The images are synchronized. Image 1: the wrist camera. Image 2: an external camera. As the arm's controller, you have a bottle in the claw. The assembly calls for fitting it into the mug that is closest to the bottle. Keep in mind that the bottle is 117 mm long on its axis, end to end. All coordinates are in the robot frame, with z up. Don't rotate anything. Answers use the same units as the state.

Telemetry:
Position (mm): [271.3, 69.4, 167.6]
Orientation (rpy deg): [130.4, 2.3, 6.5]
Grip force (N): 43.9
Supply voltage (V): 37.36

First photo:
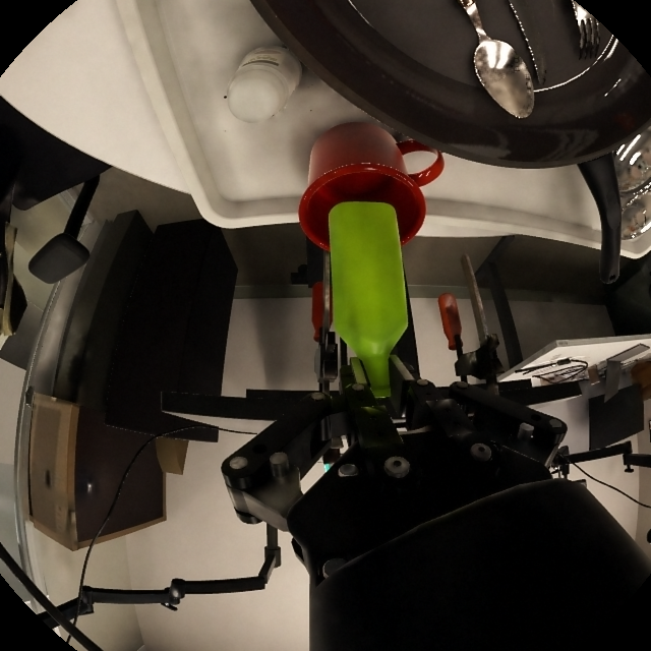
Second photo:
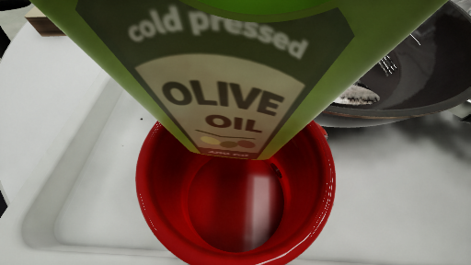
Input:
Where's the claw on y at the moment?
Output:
69.4
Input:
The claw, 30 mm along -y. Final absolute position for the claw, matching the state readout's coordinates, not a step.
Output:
[271.3, 39.4, 167.6]
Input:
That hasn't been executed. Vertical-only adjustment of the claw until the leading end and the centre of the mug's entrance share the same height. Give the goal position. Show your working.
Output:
Now at [271.3, 69.4, 167.6]
Move by [0.0, 0.0, -5.3]
x: 271.3 + 0.0 = 271.3
y: 69.4 + 0.0 = 69.4
z: 167.6 - 5.3 = 162.3
Answer: [271.3, 69.4, 162.3]
